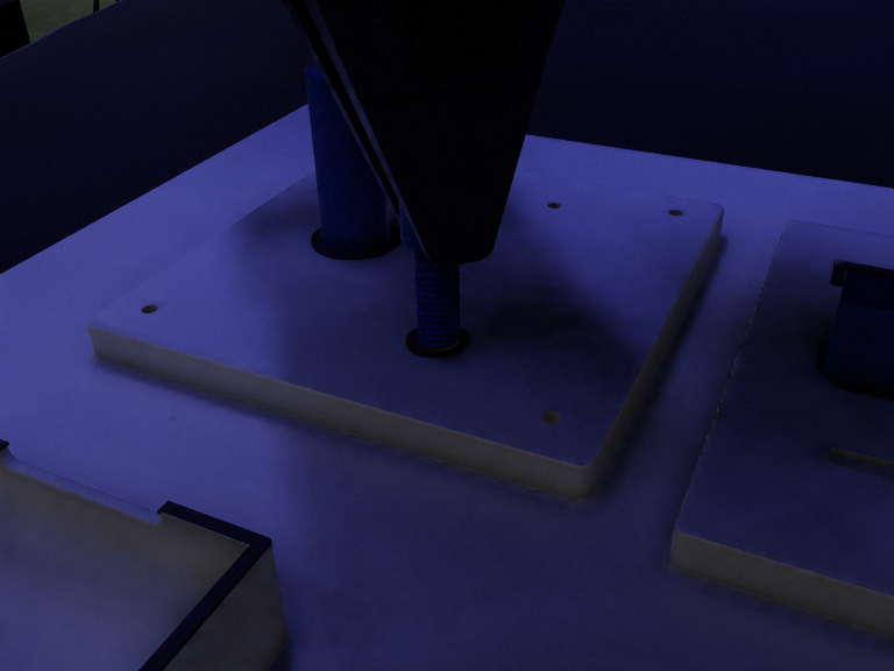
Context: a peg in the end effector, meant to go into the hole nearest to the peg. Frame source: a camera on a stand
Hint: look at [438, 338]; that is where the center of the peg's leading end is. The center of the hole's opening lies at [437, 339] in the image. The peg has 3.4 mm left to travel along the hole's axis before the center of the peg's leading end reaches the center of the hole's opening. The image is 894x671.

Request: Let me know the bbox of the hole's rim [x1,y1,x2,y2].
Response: [415, 328, 459, 352]
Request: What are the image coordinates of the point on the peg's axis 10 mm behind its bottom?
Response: [437, 291]
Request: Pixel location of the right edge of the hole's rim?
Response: [459, 339]
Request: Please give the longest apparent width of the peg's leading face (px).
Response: 43 px
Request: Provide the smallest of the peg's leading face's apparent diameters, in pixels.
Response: 20 px
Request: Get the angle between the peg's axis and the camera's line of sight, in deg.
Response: 62°
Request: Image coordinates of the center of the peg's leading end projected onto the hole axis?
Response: [437, 325]
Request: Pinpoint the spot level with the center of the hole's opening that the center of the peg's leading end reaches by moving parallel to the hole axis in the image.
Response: [439, 353]
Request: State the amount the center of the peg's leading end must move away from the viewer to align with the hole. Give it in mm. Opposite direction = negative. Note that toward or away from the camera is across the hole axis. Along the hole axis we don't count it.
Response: +4.7
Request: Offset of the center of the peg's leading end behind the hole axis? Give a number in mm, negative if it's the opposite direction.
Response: -4.7
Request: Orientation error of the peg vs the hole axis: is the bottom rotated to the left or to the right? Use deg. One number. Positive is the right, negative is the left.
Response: 0
